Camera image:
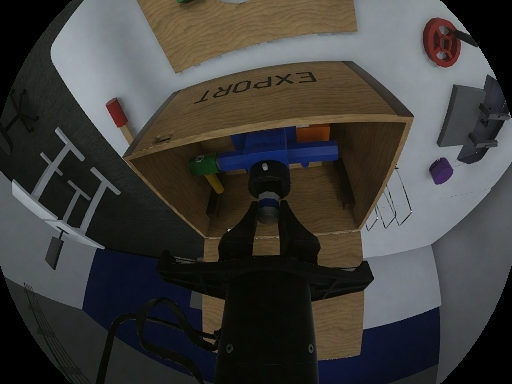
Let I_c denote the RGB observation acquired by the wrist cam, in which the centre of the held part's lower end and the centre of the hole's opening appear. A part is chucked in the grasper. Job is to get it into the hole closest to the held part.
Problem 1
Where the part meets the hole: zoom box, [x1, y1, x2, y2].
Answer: [220, 140, 320, 240]
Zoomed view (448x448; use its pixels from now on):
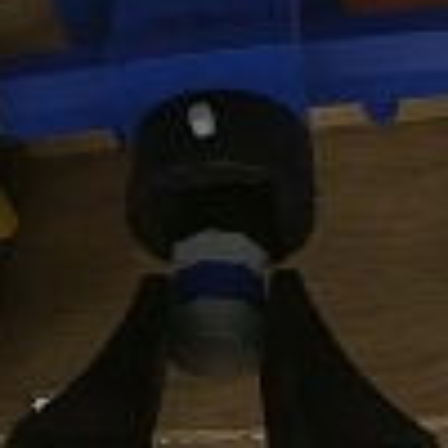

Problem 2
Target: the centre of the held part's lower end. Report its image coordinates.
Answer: (218, 252)

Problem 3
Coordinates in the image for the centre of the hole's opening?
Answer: (220, 224)

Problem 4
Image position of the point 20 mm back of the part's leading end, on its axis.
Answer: (216, 323)

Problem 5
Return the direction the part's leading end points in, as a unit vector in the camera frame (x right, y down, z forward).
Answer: [0.06, -0.81, 0.59]

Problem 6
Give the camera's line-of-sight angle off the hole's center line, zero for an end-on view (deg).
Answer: 54

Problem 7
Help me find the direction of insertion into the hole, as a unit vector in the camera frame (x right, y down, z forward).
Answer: [0.06, -0.81, 0.58]

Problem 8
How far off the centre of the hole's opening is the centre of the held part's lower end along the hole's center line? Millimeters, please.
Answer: 0.7 mm

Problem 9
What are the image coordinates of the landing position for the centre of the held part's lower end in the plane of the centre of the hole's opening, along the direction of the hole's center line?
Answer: (218, 250)

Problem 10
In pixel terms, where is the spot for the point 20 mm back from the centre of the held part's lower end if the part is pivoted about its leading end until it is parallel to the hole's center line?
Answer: (216, 323)

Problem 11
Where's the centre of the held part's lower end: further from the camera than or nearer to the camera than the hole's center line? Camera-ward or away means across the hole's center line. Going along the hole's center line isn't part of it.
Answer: further
